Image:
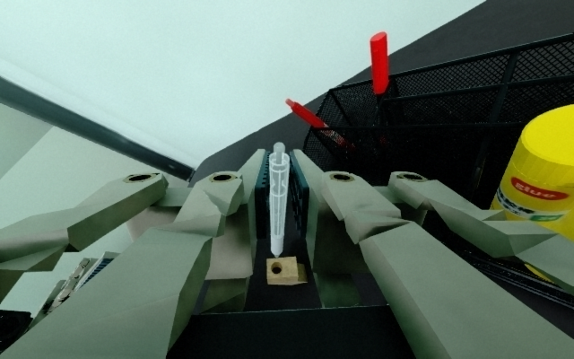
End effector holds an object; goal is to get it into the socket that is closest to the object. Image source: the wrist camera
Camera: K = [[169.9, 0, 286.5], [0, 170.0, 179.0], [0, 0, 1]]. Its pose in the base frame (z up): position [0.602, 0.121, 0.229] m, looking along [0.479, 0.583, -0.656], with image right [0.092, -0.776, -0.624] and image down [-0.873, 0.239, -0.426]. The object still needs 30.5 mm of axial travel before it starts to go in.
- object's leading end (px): [276, 255]
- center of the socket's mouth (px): [276, 267]
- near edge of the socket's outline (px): [276, 273]
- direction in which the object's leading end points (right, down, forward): [-0.05, 0.69, 0.72]
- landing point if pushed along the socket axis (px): [277, 265]
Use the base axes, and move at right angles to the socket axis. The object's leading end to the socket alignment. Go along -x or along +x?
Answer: -x
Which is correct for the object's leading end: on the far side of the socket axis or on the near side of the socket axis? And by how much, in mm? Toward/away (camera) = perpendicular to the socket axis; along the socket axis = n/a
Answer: far side, 2.4 mm
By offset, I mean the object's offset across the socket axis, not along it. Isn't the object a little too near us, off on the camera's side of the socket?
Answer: No
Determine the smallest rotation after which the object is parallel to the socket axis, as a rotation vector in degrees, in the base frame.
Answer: [-1, 1, 1]
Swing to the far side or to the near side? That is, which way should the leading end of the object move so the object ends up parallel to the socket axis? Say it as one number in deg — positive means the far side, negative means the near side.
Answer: -2
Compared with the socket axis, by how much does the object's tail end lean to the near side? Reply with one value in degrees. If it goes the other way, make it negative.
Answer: +2
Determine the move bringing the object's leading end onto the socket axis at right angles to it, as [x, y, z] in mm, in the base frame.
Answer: [-2.4, -0.2, 0.7]
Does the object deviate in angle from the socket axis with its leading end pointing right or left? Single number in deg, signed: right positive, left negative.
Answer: -1
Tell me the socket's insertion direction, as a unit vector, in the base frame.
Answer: [-0.28, 0.61, -0.74]
